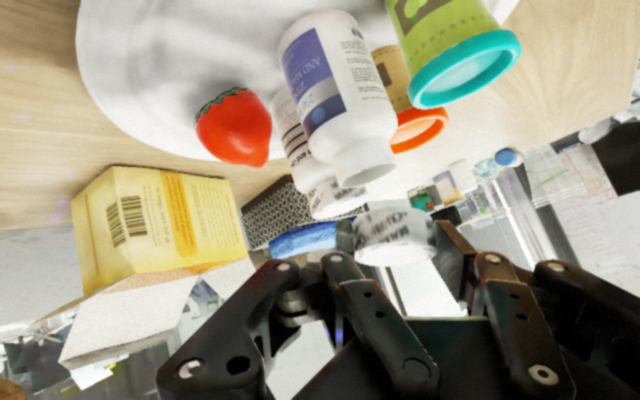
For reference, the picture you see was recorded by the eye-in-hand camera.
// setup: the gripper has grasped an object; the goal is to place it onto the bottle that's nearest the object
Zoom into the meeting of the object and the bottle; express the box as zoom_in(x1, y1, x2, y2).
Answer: zoom_in(310, 120, 470, 280)
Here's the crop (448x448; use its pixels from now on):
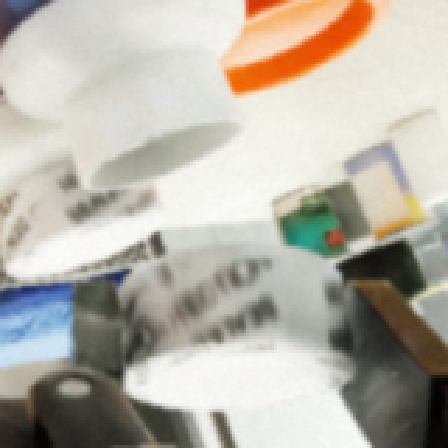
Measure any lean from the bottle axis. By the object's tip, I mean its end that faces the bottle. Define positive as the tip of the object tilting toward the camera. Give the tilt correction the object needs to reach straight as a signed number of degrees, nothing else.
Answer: 16.3
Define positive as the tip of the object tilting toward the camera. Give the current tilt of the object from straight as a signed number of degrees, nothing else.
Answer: -16.3
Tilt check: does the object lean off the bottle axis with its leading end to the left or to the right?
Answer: right
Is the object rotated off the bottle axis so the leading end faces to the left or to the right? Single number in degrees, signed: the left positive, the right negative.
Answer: -14.4
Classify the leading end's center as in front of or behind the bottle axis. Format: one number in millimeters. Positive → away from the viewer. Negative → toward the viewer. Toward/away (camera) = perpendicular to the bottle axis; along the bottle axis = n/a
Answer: 3
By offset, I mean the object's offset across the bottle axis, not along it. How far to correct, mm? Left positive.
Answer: 2 mm
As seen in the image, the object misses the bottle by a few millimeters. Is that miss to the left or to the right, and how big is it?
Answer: To the right, 2 mm
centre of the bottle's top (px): (163, 157)
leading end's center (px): (226, 283)
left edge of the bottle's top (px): (81, 188)
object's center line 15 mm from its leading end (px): (234, 367)
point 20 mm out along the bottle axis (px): (203, 262)
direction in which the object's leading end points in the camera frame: [0.00, -0.91, 0.42]
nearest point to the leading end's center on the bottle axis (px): (212, 287)
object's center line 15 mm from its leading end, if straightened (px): (258, 366)
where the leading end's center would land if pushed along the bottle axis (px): (178, 155)
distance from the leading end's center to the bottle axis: 4 mm
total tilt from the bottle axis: 21.6 deg
